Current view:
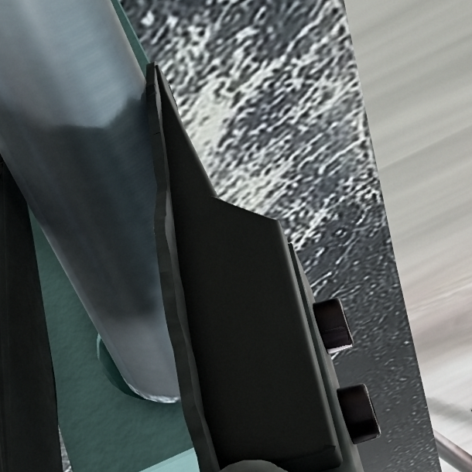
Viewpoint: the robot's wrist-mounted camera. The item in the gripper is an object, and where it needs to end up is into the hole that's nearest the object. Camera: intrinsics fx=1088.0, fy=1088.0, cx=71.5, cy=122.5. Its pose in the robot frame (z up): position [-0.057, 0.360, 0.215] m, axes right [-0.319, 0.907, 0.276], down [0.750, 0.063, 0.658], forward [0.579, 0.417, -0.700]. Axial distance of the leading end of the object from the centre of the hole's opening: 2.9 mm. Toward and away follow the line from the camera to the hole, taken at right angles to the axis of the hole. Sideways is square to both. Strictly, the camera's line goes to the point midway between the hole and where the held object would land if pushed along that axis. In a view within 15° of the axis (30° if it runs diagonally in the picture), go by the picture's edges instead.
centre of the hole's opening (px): (163, 335)
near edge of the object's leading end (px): (213, 391)
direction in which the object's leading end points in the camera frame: [0.38, 0.77, 0.51]
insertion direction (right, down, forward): [0.34, 0.61, 0.71]
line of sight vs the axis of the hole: 33 degrees
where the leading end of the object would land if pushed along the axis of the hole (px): (190, 355)
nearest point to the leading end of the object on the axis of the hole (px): (157, 326)
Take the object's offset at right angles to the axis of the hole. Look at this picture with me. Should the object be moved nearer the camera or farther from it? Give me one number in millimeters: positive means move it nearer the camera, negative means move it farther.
-5.6 mm
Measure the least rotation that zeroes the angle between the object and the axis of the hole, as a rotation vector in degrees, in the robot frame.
[-10, 12, 1]
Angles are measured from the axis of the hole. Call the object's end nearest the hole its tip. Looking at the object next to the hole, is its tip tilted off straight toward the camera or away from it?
Its tip is tilted off toward the camera.
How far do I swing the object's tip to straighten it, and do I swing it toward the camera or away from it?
15°, away from the camera
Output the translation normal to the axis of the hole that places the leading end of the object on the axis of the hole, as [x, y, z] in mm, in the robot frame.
[1.7, -2.1, -5.3]
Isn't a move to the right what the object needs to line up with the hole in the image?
No
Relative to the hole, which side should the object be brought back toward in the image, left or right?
Left
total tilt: 15 degrees
